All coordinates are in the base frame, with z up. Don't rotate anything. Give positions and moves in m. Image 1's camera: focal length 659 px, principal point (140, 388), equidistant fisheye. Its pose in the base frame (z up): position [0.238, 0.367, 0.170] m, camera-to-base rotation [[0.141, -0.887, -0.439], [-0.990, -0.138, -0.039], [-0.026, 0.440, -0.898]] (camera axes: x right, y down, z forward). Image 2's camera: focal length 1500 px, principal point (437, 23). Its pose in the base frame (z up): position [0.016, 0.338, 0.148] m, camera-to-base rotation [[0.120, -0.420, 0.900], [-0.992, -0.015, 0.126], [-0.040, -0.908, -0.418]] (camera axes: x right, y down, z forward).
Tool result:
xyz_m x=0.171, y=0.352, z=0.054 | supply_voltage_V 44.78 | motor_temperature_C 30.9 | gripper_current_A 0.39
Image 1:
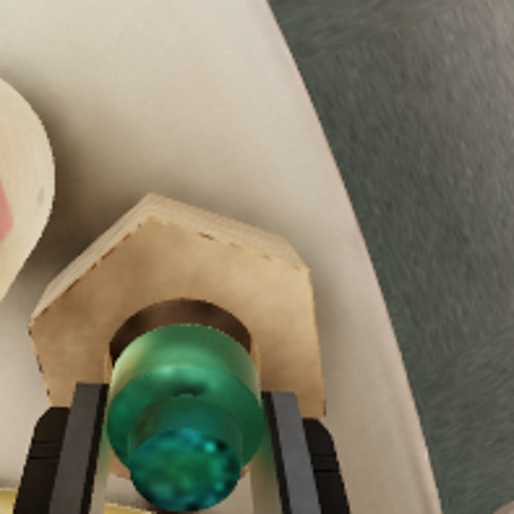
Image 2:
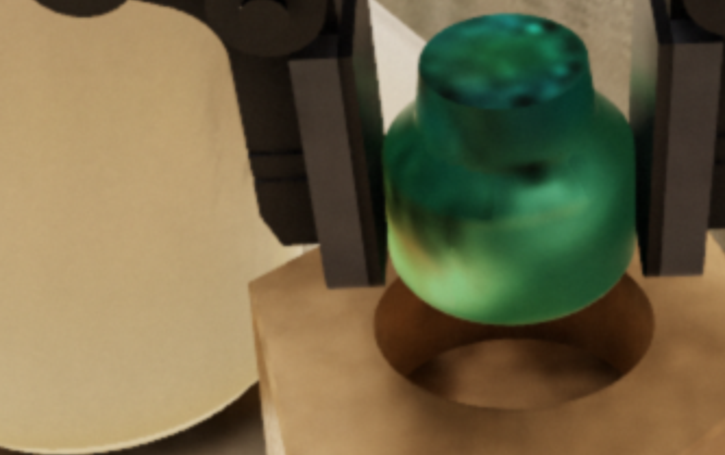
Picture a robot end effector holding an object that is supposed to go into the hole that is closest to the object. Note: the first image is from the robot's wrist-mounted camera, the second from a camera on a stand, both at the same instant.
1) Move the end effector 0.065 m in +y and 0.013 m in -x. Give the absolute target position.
x=0.158, y=0.417, z=0.054
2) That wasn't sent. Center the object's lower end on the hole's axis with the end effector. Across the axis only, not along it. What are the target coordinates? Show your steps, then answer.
Now at x=0.171, y=0.352, z=0.054
Move by x=-0.002, y=0.000, z=0.000
x: 0.171 - 0.002 = 0.169
y: 0.352 + 0.000 = 0.352
z: 0.054 + 0.000 = 0.054
Answer: x=0.169, y=0.352, z=0.054
